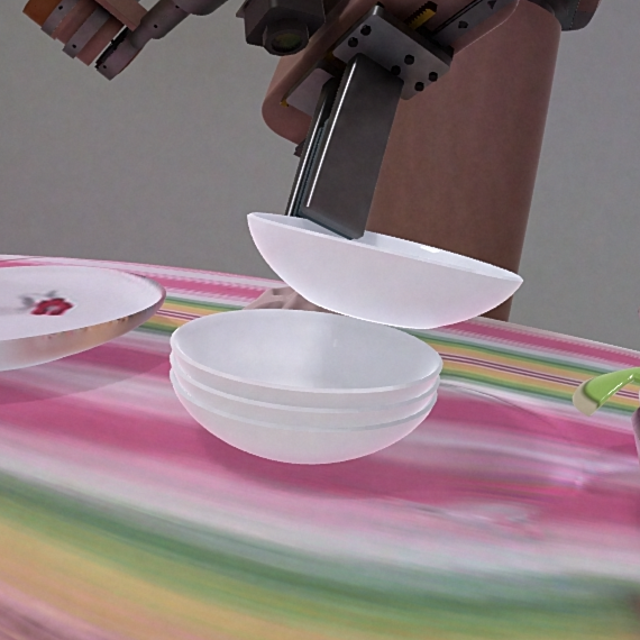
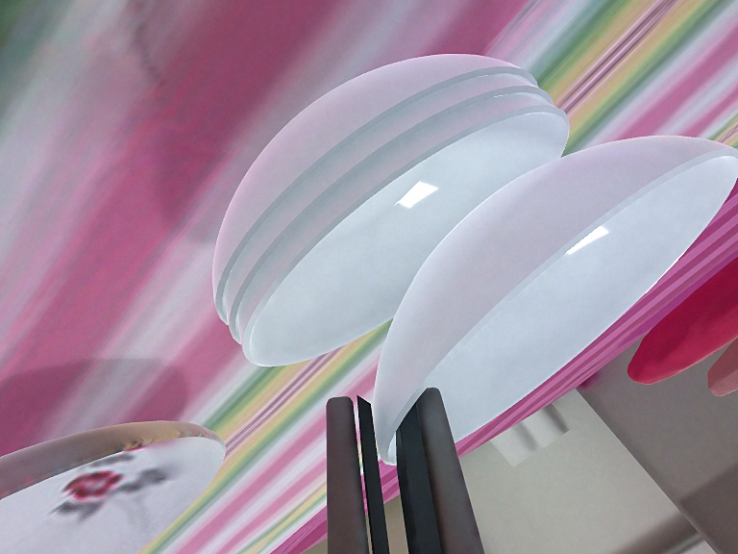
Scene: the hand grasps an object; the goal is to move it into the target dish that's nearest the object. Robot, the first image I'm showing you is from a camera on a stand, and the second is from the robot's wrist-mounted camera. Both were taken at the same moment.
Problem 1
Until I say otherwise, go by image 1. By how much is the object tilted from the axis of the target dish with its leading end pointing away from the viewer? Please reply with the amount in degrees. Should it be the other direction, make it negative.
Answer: -2

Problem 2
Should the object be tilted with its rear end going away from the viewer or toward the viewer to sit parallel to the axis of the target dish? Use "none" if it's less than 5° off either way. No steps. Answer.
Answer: none

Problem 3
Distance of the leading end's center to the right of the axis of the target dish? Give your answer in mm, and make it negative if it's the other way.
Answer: 16.7

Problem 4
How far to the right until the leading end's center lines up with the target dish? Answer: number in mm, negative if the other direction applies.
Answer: -16.7

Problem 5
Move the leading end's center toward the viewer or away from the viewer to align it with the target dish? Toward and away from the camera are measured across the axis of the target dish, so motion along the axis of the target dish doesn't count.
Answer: toward

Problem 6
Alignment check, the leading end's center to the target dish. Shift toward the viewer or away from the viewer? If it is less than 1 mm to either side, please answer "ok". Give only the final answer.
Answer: toward

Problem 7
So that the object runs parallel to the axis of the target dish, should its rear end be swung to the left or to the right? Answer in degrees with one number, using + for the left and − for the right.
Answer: 5

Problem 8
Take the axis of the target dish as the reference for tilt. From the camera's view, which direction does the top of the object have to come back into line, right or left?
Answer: Left

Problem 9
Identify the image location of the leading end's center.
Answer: (370, 307)

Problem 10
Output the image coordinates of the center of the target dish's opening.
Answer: (307, 341)

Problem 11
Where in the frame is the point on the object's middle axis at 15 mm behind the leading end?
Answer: (383, 256)

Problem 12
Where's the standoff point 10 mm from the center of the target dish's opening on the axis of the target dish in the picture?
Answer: (311, 307)

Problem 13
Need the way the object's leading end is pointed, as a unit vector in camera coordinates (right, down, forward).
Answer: [-0.25, 0.91, 0.32]

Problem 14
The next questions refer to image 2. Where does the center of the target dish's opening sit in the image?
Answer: (412, 249)

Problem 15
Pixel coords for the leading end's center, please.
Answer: (491, 243)

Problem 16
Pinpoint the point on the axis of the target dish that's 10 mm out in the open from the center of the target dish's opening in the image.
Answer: (442, 288)

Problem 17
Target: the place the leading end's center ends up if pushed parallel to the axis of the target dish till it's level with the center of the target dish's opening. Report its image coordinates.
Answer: (453, 196)

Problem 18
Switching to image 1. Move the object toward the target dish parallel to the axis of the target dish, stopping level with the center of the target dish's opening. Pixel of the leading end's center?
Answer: (365, 346)
